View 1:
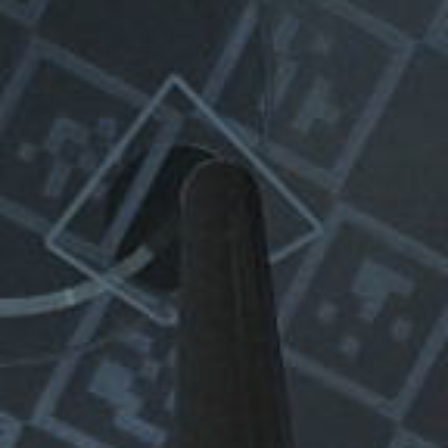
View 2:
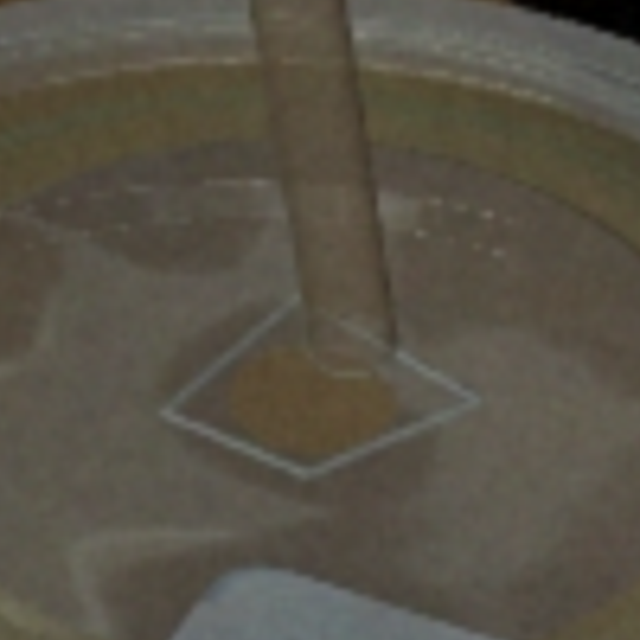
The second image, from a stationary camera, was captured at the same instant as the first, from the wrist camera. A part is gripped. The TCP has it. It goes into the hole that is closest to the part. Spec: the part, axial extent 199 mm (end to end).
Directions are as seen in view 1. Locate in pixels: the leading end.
(221,198)
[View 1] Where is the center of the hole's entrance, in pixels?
(192,204)
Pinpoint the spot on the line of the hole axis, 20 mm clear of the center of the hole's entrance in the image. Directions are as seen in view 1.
(234,241)
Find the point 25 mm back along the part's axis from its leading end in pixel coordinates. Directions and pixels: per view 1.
(224,253)
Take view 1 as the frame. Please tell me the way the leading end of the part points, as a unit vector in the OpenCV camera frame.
[0.00, -0.31, 0.95]
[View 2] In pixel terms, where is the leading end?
(355,347)
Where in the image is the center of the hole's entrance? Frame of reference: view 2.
(327,380)
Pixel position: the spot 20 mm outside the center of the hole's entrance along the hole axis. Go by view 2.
(333,142)
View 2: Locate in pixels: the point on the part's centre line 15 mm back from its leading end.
(326,175)
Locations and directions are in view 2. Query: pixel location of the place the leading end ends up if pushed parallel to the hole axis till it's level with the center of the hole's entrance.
(354,373)
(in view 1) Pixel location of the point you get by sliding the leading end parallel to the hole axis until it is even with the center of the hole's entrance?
(216,194)
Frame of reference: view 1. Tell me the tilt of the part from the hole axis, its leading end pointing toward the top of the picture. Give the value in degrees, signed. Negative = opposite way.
1.0
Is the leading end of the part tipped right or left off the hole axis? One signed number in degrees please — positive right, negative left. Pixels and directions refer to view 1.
8.6
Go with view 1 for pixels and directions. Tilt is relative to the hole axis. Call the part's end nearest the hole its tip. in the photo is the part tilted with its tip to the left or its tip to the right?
right
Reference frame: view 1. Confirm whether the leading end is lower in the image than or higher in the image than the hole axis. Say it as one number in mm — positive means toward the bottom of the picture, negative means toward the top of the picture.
-1
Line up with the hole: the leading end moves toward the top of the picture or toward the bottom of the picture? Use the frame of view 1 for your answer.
down
